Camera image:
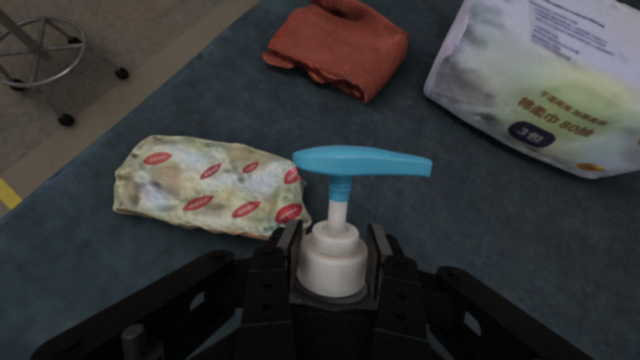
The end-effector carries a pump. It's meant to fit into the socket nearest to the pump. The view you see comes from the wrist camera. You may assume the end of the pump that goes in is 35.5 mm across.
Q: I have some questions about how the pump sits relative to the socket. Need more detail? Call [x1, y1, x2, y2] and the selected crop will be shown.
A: [150, 80, 430, 360]
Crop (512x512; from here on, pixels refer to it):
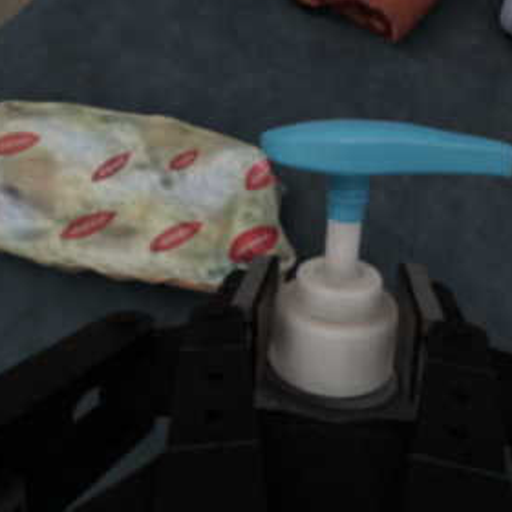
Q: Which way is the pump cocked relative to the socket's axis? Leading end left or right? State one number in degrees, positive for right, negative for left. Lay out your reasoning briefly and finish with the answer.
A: Leading end at (331, 356)
50 mm back along its center line: (347, 192)
If it were straight, that would be at (369, 192)
The difference has a component of 21.6 px left
At about 3.73 px/mm, that's 21.6 / 3.73 = 5.8 mm
Its back end leans asin(5.8 / 50) = 7° that way, so its leading end points right
So: 7
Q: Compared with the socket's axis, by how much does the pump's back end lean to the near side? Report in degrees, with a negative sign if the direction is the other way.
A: 5
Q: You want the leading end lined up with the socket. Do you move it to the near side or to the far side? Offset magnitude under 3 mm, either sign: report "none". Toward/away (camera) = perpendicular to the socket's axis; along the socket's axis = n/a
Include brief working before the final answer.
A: Leading end at (331, 356), socket at (326, 361)
Gap along the axis ≈ 5.3 mm
Pushed straight in, it lands at (327, 373)
Its miss has a component of 10.9 px to the near side
Scale that way ≈ 1.77 px/mm
Offset = 10.9 / 1.77 = 6.2 mm
So: far side
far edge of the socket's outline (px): (332, 334)
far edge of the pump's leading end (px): (337, 325)
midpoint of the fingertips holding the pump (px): (335, 297)
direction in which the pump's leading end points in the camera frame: [-0.08, 0.96, 0.26]
